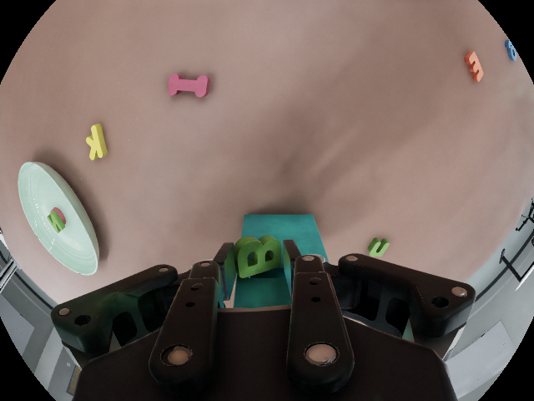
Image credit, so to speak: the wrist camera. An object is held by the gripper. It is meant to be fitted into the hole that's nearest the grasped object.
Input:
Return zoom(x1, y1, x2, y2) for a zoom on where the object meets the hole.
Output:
zoom(200, 210, 320, 330)
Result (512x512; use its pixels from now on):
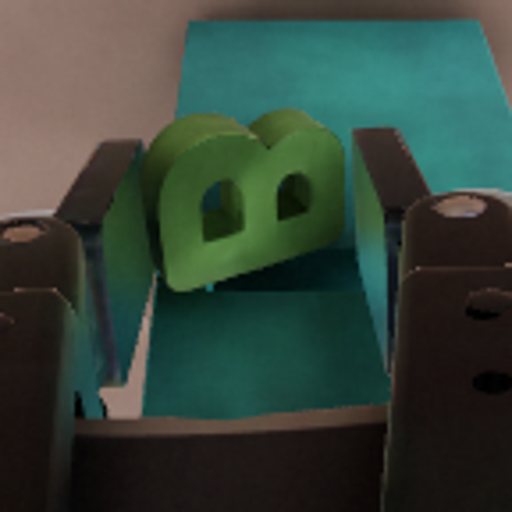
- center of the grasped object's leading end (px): (249, 255)
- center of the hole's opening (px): (308, 269)
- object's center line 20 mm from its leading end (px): (245, 144)
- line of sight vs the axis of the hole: 39°
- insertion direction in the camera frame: [-0.01, 0.86, 0.51]
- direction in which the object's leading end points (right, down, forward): [0.01, 0.96, 0.27]
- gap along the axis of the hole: 3.7 mm
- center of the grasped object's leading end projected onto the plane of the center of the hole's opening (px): (249, 270)
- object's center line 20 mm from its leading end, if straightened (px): (246, 165)
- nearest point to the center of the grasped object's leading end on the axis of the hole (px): (308, 254)
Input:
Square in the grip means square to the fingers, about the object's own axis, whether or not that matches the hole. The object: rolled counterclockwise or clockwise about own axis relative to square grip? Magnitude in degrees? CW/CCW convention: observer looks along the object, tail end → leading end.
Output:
counterclockwise, 27°
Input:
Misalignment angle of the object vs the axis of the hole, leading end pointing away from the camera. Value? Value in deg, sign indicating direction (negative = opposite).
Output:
-15
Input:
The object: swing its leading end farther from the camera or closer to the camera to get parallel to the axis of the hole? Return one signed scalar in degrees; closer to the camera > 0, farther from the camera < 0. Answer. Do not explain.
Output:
-15
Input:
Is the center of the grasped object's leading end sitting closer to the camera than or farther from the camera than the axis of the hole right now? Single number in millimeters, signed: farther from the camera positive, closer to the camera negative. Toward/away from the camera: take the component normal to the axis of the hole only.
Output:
-0.4
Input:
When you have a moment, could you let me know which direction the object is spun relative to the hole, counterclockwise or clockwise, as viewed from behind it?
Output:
Counterclockwise
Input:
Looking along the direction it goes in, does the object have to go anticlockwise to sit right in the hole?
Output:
No
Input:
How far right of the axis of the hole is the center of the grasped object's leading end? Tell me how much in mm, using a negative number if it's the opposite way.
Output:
-9.4
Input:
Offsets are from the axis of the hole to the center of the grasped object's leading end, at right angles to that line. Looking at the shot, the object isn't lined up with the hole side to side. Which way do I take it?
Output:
Right
